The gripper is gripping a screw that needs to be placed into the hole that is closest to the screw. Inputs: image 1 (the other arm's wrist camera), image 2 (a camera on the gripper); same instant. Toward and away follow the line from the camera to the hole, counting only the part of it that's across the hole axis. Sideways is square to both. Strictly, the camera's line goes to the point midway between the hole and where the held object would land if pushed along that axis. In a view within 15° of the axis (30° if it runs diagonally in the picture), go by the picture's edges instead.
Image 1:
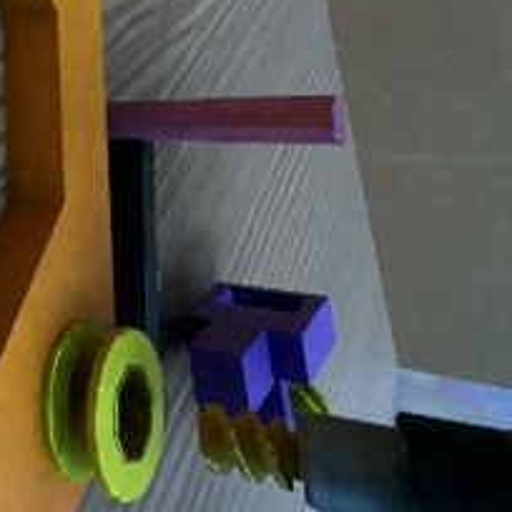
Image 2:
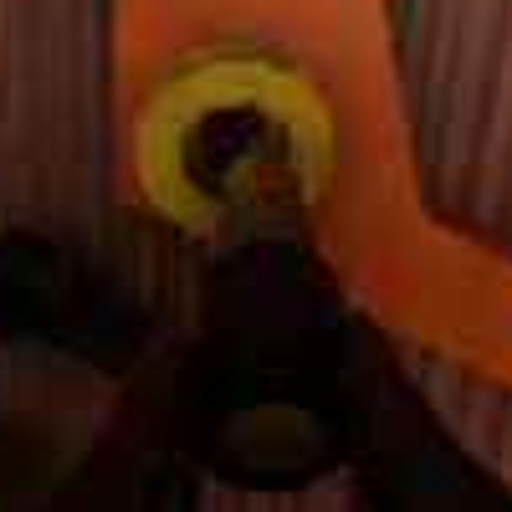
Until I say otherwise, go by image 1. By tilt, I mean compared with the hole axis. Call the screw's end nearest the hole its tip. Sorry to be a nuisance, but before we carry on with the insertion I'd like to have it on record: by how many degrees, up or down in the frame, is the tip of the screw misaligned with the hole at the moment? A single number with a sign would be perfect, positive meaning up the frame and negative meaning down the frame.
-5°
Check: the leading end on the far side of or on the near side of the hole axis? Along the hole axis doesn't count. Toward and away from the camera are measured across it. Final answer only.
Near side
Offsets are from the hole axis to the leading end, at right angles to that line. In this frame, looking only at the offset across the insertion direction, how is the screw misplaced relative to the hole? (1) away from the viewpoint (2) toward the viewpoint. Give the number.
2
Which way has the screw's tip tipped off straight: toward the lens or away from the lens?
Toward the lens, by 11°.
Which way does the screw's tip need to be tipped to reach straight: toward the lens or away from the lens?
Away from the lens, by 11°.
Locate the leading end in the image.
(200, 434)
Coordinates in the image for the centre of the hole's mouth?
(135, 413)
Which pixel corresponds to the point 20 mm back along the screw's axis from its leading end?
(342, 466)
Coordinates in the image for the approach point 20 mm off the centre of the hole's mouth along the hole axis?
(254, 450)
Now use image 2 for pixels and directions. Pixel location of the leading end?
(262, 172)
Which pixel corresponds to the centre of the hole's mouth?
(236, 153)
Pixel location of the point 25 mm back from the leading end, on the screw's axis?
(266, 281)
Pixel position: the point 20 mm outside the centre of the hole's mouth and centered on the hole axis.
(247, 210)
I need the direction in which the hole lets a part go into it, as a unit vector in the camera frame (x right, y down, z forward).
[-0.10, -0.41, 0.91]
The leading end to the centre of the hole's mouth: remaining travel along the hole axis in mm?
12.7 mm
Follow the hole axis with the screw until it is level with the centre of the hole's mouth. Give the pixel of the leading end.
(254, 138)
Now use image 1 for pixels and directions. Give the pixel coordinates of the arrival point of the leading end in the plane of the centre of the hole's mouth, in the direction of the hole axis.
(127, 411)
